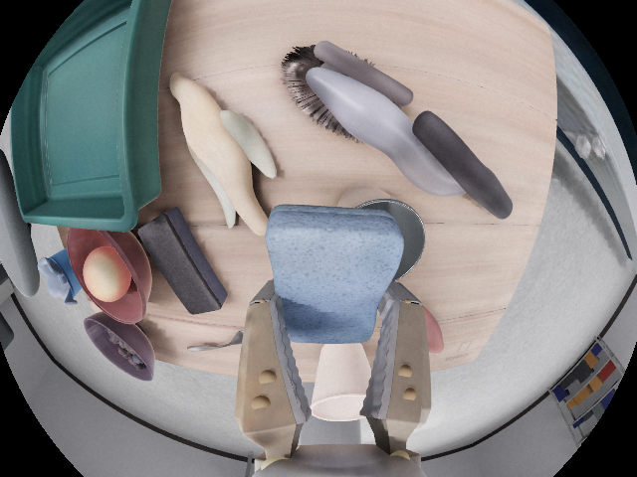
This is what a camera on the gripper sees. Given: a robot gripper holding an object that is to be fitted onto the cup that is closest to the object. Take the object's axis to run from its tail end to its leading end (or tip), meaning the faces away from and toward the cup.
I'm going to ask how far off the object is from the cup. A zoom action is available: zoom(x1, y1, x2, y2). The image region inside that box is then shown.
zoom(210, 150, 490, 430)
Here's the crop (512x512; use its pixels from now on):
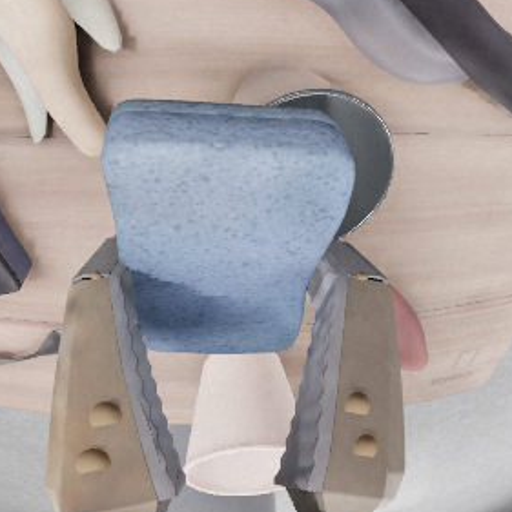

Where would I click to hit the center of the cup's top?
(313, 176)

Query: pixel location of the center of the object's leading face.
(221, 238)

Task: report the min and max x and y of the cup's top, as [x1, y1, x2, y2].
[222, 88, 395, 249]

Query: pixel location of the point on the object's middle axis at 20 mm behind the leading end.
(223, 287)

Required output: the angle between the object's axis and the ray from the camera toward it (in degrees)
51°

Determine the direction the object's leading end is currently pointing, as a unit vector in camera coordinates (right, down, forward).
[0.01, -0.65, 0.76]

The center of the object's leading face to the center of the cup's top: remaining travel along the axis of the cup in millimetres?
16.3 mm

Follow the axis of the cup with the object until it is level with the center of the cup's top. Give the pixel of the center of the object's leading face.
(219, 212)

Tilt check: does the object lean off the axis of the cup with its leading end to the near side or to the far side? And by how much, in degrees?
Near side, 14°

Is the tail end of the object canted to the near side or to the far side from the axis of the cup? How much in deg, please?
Far side, 14°

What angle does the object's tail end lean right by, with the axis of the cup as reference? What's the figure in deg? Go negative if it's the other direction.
-4

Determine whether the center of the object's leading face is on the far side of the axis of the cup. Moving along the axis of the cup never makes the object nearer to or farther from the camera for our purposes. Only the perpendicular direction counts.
Yes

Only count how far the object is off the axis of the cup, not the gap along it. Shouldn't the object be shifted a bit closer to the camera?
Yes

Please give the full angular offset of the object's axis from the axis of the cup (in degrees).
15°
